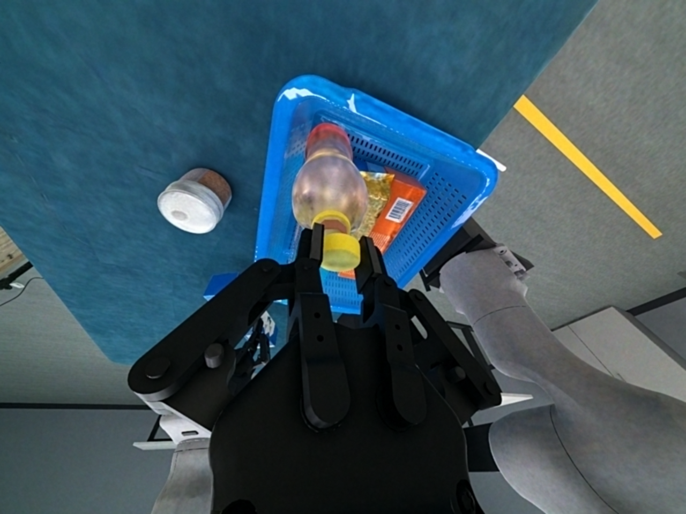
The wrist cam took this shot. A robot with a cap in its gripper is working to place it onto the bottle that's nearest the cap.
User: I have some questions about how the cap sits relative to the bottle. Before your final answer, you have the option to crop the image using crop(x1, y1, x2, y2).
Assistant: crop(280, 190, 380, 290)
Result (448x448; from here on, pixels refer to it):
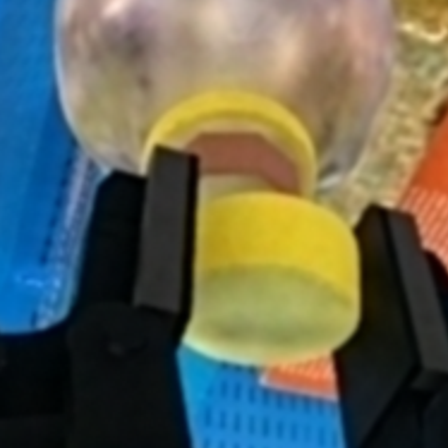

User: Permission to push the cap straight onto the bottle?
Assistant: No. Swing the cap's rear end 5° right and 13° toward the camera, pivoting on its leading end. Move the cap 5.1 mm left. Then guide it straight on.
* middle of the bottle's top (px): x=230, y=224
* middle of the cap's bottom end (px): x=264, y=247
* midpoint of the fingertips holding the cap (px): x=267, y=248
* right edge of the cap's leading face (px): x=357, y=249
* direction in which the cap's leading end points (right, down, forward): [0.02, -0.84, 0.54]
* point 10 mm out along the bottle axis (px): x=232, y=265
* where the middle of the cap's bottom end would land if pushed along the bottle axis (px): x=262, y=220
